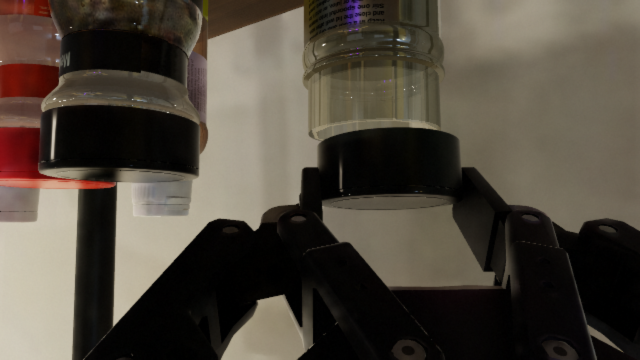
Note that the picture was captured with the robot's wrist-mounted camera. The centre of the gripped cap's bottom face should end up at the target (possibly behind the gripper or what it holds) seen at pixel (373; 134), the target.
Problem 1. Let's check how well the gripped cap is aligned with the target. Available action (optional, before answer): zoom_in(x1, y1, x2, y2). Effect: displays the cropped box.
zoom_in(200, 20, 480, 300)
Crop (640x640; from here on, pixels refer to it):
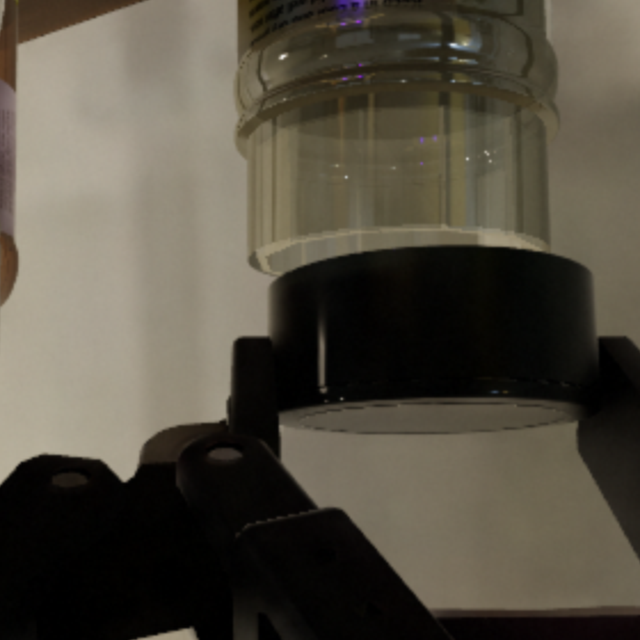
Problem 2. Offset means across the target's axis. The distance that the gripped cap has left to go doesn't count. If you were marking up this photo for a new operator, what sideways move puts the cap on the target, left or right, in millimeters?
Left, 4.9 mm
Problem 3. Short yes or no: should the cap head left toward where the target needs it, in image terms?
Yes
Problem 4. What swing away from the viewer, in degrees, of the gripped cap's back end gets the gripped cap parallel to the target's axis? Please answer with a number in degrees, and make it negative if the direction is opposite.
4
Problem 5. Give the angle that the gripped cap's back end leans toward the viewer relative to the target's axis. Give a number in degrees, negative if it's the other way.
4
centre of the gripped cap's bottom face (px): [426, 290]
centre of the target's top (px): [396, 260]
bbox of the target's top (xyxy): [255, 227, 542, 285]
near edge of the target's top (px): [393, 228]
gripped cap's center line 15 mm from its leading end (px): [429, 377]
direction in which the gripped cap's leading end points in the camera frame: [-0.01, -0.99, 0.17]
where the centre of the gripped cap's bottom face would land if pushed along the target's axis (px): [425, 260]
